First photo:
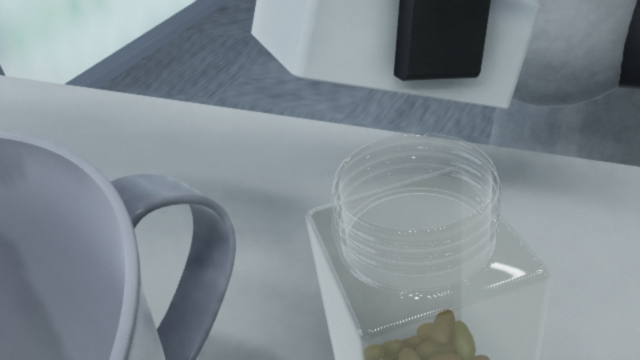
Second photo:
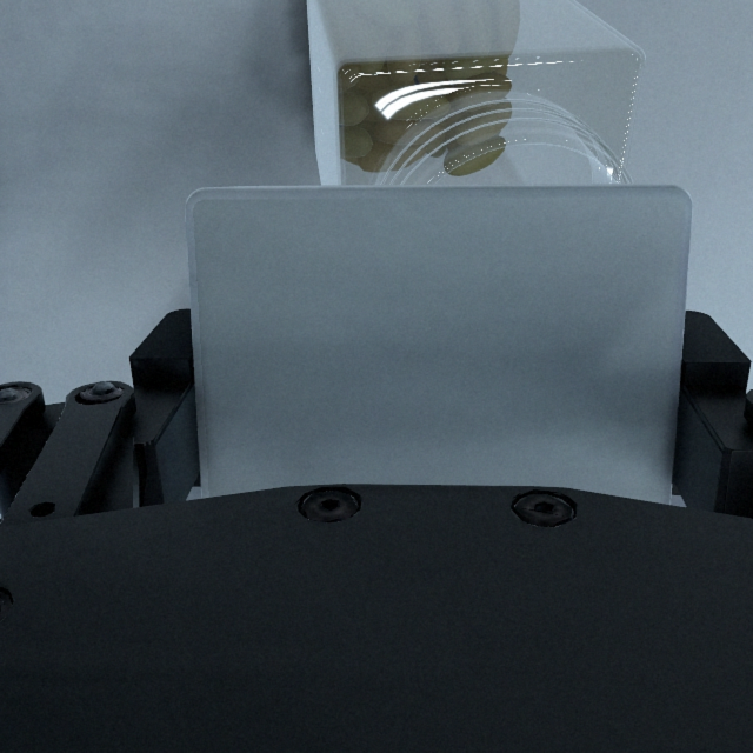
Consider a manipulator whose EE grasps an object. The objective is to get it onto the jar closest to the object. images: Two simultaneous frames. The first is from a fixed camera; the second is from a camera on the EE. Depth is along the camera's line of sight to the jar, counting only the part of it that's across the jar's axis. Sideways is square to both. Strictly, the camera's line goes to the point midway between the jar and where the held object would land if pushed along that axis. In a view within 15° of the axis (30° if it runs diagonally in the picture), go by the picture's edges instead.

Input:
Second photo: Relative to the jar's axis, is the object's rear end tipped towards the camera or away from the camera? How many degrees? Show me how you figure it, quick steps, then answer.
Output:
Leading end at [433, 382]
20 mm back along its center line: [432, 420]
If it were straight, that would be at [460, 474]
The difference has a component of 50.9 px towards the camera
At about 5.83 px/mm, that's 50.9 / 5.83 = 8.7 mm
Its rear end leans asin(8.7 / 20) = 26° that way, so its leading end points away from the camera
Answer: 26° towards

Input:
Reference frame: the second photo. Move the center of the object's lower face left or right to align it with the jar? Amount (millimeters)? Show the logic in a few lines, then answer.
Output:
Leading end at [433, 382], jar at [515, 263]
Gap along the axis ≈ 26.5 mm
Pushed straight on, it lands at [406, 291]
Its miss has a component of 111.6 px left
Scale that way ≈ 5.84 px/mm
Offset = 111.6 / 5.84 = 19.1 mm
Answer: 19.1 mm right

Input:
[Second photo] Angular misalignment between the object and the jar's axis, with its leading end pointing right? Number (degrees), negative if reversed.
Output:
1
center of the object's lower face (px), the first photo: [368, 67]
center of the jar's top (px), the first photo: [413, 177]
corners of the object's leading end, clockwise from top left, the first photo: [249, 32], [417, 61], [512, 110], [293, 77]
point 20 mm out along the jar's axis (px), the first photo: [410, 116]
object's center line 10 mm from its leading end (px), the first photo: [377, 31]
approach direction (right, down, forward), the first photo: [0.14, 0.79, 0.60]
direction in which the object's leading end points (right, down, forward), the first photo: [-0.20, 0.92, 0.34]
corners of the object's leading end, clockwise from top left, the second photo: [234, 185], [642, 182], [618, 565], [250, 556]
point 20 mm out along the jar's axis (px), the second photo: [548, 326]
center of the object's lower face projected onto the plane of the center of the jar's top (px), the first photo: [376, 146]

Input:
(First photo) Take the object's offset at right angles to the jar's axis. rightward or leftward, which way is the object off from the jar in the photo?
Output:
leftward

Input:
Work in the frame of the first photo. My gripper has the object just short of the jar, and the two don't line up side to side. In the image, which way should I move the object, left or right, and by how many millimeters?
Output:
Right, 10.0 mm
